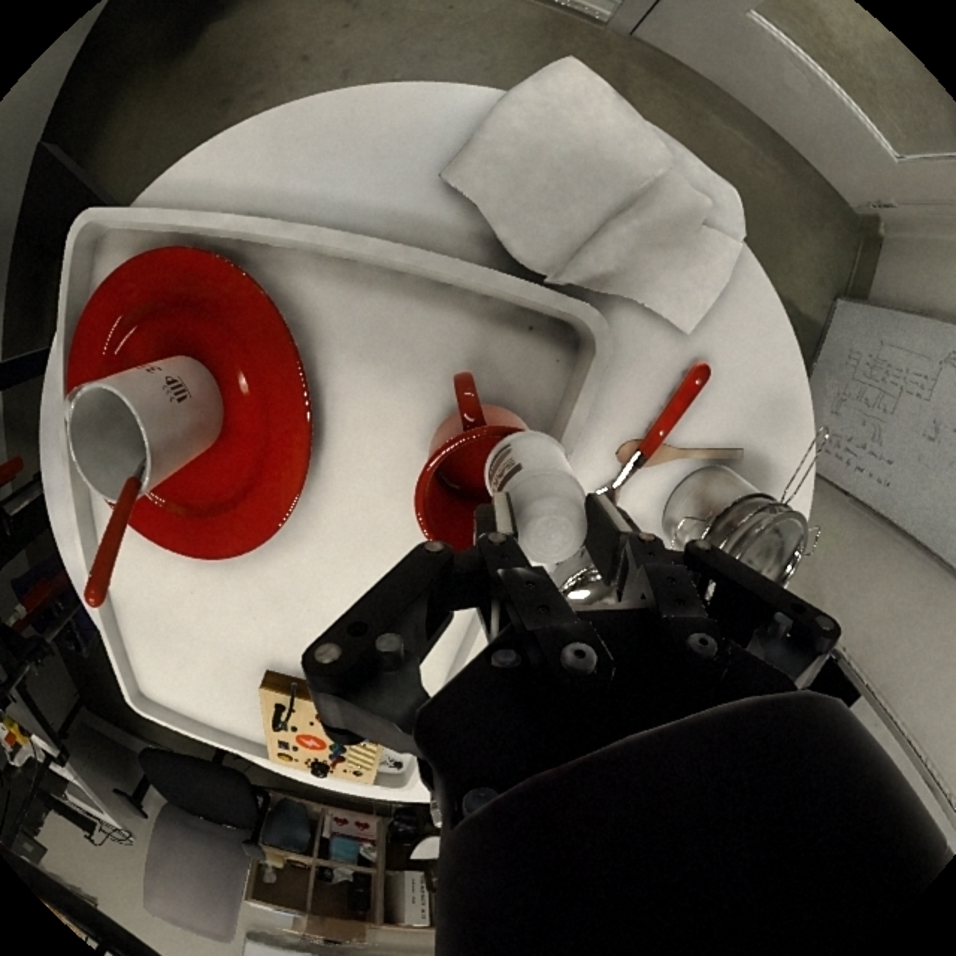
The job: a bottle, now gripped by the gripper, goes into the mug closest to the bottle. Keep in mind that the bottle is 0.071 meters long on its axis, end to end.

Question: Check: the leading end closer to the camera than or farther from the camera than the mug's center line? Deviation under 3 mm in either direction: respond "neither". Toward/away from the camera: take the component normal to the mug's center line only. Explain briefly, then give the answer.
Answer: Leading end at (527, 472), mug at (495, 505)
Gap along the axis ≈ 8.8 mm
Pushed straight in, it lands at (524, 466)
Its miss has a component of 28.6 px closer to the camera
Scale that way ≈ 1.61 px/mm
Offset = 28.6 / 1.61 = 17.8 mm
So: closer
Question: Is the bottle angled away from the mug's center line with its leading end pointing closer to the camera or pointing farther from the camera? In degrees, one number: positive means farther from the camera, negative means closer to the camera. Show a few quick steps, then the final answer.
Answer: Leading end at (527, 472)
50 mm back along its center line: (543, 513)
If it were straight, that would be at (547, 518)
The difference has a component of 6.1 px closer to the camera
At about 2.02 px/mm, that's 6.1 / 2.02 = 3.0 mm
Its tail end leans asin(3.0 / 50) = 3° that way, so its leading end points farther from the camera
So: 3
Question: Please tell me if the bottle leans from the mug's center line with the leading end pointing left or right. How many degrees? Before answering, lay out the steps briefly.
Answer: Leading end at (527, 472)
50 mm back along its center line: (543, 513)
If it were straight, that would be at (547, 518)
The difference has a component of 2.0 px left
At about 2.37 px/mm, that's 2.0 / 2.37 = 0.8 mm
Its tail end leans asin(0.8 / 50) = 1° that way, so its leading end points right
So: right, 1 degree
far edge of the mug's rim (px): (514, 560)
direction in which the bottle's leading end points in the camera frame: [-0.03, -0.35, 0.93]
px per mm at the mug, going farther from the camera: 1.6
